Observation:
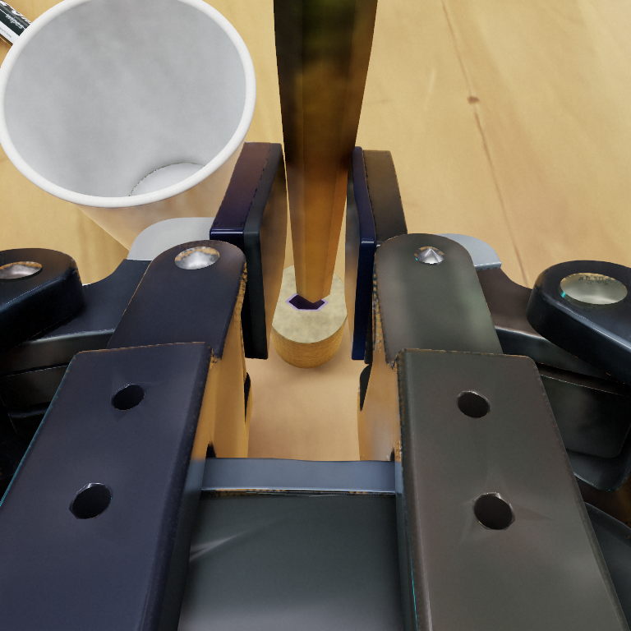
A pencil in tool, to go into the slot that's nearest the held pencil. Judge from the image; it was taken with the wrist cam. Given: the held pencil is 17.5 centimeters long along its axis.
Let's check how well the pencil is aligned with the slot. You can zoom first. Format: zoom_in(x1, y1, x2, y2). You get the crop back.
zoom_in(250, 240, 360, 350)
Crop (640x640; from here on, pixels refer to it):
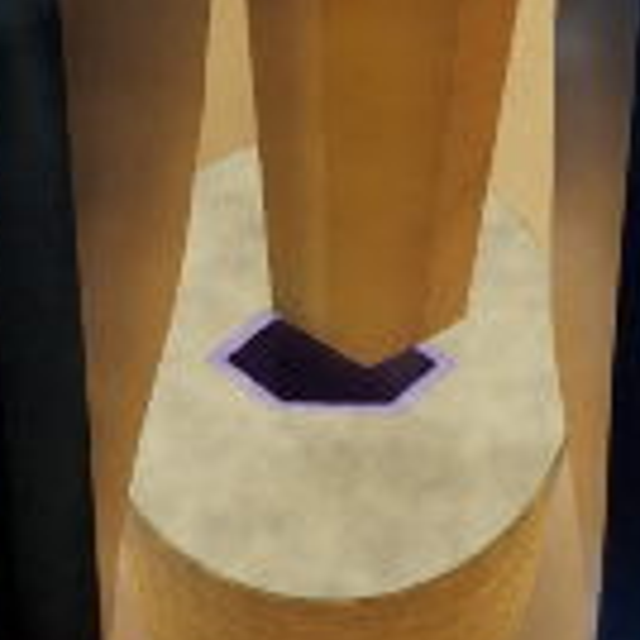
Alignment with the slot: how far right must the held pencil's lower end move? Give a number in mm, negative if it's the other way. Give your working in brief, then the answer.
Lower end at (367,364), slot at (331,362)
Gap along the axis ≈ 10.1 mm
Pushed straight in, it lands at (365,407)
Its miss has a component of 34.9 px right
Scale that way ≈ 14.17 px/mm
Offset = 34.9 / 14.17 = 2.5 mm
Answer: -2.5
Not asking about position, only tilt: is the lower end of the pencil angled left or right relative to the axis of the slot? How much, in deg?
0°
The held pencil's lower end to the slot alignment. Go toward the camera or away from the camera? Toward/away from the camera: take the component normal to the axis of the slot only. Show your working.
Lower end at (367,364), slot at (331,362)
Gap along the axis ≈ 10.1 mm
Pushed straight in, it lands at (365,407)
Its miss has a component of 43.9 px toward the camera
Scale that way ≈ 13.55 px/mm
Offset = 43.9 / 13.55 = 3.2 mm
Answer: away
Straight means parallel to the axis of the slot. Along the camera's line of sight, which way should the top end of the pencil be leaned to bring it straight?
Away from the camera
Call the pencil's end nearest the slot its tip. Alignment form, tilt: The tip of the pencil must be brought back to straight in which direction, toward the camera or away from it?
The tip must be brought back 6° toward the camera.
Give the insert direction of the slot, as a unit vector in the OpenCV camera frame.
[-0.02, 0.28, 0.96]
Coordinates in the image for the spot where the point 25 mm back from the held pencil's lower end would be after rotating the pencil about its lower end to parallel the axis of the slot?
(372,242)
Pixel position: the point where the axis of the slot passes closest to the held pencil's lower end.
(331,318)
